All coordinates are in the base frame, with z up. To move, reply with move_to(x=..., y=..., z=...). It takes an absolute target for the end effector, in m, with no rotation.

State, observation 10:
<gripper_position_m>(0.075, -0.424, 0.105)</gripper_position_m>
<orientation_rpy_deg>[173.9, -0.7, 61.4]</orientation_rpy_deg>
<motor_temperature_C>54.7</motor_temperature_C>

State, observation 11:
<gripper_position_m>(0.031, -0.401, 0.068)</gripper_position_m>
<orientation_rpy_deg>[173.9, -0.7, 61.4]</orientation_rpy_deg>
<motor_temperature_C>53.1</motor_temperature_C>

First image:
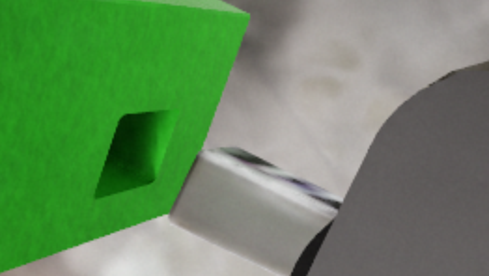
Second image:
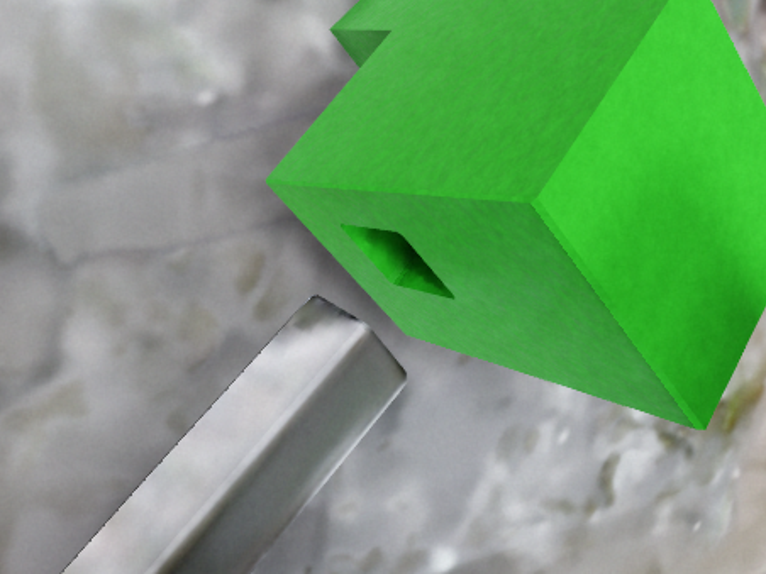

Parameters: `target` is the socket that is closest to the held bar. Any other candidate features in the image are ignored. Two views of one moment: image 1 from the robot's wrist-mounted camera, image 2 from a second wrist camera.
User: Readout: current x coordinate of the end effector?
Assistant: 0.031
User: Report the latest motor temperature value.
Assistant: 53.1 C
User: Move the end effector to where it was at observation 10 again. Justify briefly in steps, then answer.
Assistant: Now at (0.031, -0.401, 0.068)
Move by (0.044, -0.023, 0.037)
x: 0.031 + 0.044 = 0.075
y: -0.401 - 0.023 = -0.424
z: 0.068 + 0.037 = 0.105
Answer: move_to(x=0.075, y=-0.424, z=0.105)
